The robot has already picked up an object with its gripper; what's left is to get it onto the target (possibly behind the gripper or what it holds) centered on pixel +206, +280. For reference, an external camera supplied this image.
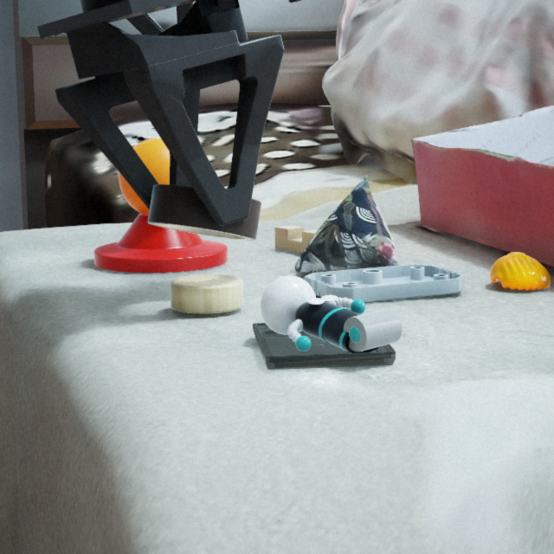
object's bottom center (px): (201, 231)
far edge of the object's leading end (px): (199, 234)
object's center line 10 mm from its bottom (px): (205, 209)
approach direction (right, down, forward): [0.02, 0.98, 0.18]
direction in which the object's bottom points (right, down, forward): [-0.15, 0.99, -0.04]
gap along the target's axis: 20.4 mm
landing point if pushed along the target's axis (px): (202, 276)
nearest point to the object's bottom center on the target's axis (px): (205, 234)
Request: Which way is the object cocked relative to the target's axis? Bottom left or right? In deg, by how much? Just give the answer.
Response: left, 10°
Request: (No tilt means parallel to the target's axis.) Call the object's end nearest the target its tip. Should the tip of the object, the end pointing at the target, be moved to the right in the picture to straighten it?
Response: Yes
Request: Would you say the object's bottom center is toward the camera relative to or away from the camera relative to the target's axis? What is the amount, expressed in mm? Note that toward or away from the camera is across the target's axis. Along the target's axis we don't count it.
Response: Hard to tell from this view: probably between 2.0 mm away and 13.0 mm away. A closer look or another angle would help.
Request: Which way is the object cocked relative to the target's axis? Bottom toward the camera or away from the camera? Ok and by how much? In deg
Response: toward, 12°
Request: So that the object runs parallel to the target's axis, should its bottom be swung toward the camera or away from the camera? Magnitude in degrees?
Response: away, 12°
